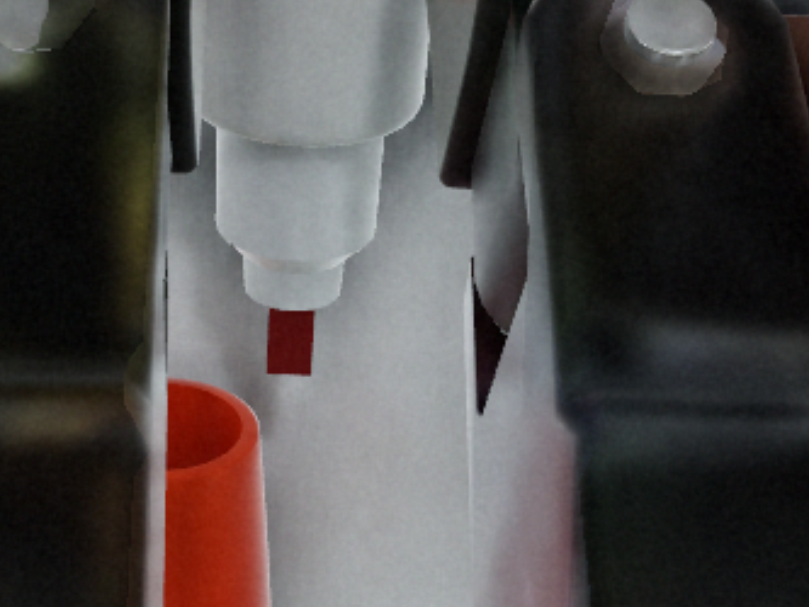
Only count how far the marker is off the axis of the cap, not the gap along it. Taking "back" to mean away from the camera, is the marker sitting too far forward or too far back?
too far forward
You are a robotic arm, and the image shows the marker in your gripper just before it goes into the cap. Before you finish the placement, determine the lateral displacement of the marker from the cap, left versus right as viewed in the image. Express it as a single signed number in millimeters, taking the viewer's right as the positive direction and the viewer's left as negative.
+9 mm
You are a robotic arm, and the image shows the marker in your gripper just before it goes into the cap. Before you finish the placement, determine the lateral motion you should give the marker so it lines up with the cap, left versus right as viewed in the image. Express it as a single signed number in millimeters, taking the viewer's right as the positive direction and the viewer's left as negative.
-9 mm
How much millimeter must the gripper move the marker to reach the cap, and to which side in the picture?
9 mm to the left
